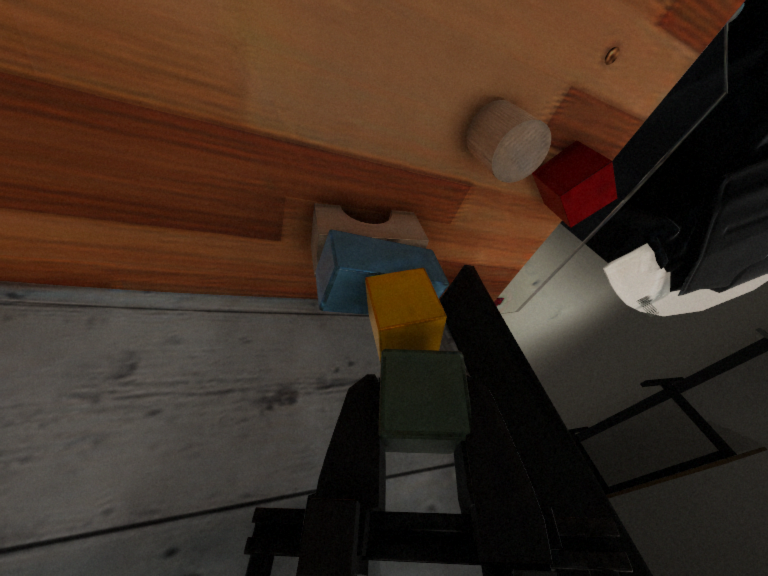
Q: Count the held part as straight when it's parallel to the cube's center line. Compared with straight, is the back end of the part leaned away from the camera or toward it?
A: Away from the camera
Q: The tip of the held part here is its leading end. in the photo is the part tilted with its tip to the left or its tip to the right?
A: right
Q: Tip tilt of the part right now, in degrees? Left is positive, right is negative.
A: -15.3°
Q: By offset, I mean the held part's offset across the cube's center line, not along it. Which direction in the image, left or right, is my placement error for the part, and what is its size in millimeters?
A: Left, 0.8 mm
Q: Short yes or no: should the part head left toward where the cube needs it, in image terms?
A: No
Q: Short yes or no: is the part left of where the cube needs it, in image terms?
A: Yes
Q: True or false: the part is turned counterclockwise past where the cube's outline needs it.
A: False
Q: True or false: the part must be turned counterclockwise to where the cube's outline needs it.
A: True
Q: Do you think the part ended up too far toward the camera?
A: Yes
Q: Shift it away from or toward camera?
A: Away
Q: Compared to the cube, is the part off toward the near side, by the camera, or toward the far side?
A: Toward the near side, 1.7 mm.
